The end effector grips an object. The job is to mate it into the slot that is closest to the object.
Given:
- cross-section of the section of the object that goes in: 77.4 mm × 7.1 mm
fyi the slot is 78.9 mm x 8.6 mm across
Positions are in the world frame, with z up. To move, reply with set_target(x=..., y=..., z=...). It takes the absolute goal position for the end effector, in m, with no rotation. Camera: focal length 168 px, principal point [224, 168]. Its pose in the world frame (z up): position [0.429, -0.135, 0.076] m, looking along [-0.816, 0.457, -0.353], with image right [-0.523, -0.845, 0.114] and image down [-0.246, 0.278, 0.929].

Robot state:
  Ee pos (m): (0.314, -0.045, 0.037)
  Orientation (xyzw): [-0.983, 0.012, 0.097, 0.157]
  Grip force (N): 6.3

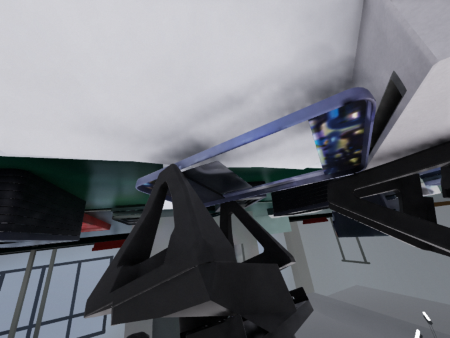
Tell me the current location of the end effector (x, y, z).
(0.314, -0.045, 0.037)
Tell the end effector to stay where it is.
set_target(x=0.314, y=-0.045, z=0.037)
